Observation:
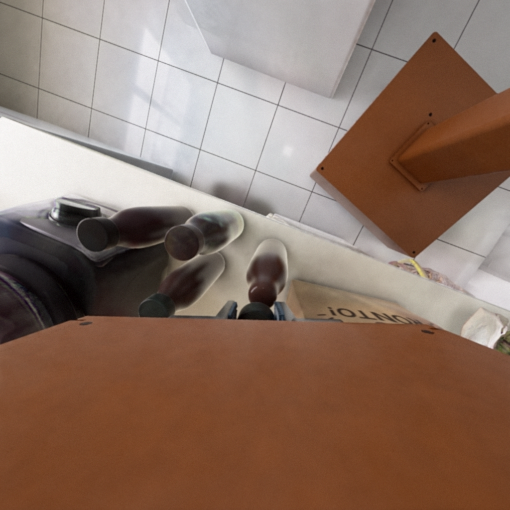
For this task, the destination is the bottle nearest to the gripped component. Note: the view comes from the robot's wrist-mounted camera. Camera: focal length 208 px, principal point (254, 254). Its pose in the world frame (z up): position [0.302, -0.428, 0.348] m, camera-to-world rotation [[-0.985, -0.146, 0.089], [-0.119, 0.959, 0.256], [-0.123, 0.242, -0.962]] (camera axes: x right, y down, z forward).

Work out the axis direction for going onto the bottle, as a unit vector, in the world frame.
[0.00, 0.00, -1.00]

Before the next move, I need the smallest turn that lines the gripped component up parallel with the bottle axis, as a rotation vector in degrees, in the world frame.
[-1, 1, 0]

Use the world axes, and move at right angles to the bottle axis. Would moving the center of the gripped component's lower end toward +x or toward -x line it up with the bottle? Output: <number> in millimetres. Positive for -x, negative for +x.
+2

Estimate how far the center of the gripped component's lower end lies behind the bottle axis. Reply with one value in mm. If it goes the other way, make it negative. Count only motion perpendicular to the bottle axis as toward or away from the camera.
+15

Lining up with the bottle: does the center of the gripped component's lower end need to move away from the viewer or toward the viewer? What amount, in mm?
toward, 15 mm

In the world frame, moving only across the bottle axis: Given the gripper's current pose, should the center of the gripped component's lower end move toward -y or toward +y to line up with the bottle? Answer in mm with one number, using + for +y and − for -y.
-15
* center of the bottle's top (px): (261, 298)
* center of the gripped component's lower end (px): (256, 318)
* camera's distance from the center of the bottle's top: 18.9 cm
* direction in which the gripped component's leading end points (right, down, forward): [0.11, -0.23, 0.97]
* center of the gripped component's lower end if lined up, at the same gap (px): (260, 303)
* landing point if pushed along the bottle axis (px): (257, 312)
